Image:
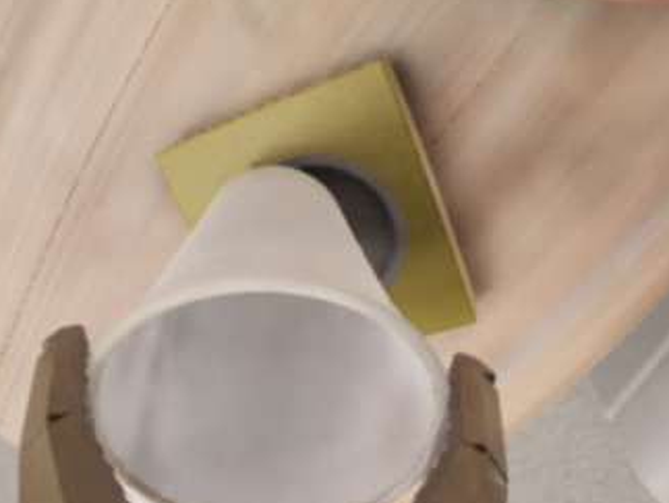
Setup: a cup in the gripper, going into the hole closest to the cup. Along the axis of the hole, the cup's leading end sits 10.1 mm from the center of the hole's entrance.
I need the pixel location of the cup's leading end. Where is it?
x=274, y=226
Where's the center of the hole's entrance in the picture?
x=321, y=237
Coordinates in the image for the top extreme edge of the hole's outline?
x=323, y=165
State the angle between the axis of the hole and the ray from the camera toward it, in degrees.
24°
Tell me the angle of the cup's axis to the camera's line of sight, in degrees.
28°
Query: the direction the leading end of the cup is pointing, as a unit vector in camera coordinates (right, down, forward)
[0.01, -0.50, 0.86]
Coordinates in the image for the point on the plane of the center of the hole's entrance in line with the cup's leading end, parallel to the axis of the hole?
x=280, y=219
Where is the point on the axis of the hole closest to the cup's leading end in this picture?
x=316, y=245
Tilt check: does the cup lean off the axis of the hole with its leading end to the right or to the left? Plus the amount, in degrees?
left, 15°
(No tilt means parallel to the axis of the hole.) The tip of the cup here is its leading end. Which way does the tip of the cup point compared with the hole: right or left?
Left
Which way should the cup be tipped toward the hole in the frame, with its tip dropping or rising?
dropping
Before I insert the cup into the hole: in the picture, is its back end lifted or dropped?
Dropped
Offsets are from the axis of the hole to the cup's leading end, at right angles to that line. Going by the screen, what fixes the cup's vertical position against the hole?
Bring it lower
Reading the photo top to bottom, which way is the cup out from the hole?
Toward the top
